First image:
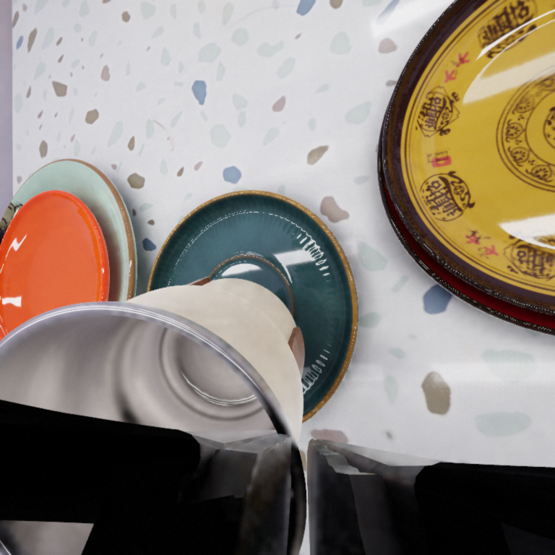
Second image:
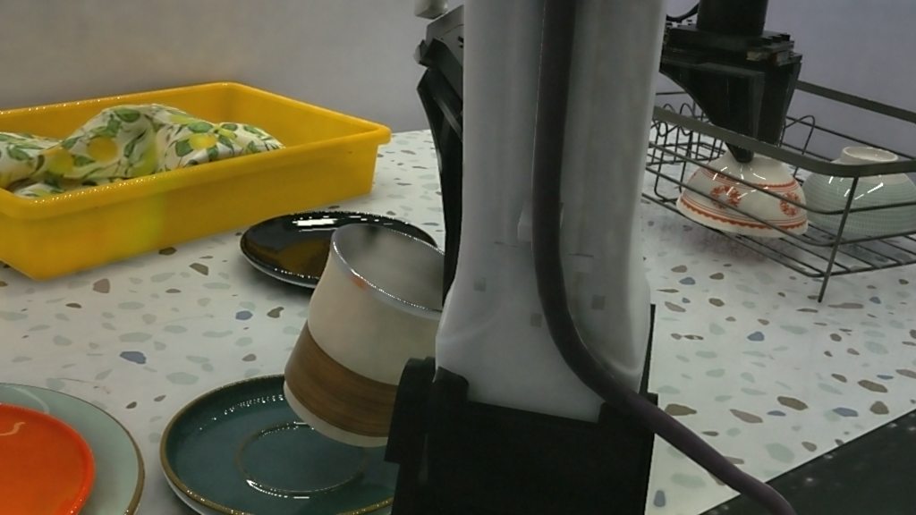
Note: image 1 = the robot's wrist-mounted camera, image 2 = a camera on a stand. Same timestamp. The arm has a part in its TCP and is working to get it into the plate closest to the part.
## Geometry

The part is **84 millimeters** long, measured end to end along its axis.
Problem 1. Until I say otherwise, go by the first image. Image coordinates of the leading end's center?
x=234, y=342
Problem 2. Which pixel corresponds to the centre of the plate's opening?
x=233, y=310
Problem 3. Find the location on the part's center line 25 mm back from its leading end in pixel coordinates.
x=216, y=365
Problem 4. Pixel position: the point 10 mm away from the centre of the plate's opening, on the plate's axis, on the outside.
x=223, y=310
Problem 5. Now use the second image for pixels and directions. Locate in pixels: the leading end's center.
x=343, y=406
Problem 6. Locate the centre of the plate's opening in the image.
x=303, y=437
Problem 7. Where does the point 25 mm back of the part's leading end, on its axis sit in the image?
x=362, y=366
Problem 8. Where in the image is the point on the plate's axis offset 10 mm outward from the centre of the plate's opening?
x=303, y=420
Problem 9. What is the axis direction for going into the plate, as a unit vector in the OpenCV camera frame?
[-0.08, 0.93, 0.36]
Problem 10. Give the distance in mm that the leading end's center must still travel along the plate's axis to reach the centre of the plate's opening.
22.4 mm
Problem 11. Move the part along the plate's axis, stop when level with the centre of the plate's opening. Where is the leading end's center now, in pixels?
x=342, y=445
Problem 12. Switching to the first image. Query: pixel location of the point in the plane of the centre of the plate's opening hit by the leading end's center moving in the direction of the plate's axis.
x=256, y=337
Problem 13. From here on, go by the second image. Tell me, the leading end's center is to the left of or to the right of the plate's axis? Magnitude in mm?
right, 20.0 mm
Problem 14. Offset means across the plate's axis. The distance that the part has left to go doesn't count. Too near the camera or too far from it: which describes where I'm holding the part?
Too near the camera.
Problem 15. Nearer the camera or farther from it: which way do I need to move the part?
Farther from it.
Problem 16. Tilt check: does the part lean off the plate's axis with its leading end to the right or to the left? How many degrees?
left, 19.4°
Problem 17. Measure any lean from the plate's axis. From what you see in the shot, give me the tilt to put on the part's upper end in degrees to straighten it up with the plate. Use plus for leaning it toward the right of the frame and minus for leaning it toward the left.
-19.4°
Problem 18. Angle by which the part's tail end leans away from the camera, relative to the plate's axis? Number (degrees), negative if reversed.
-4.0
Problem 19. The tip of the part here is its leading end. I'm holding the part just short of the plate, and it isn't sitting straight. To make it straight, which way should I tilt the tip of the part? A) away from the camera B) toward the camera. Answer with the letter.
B
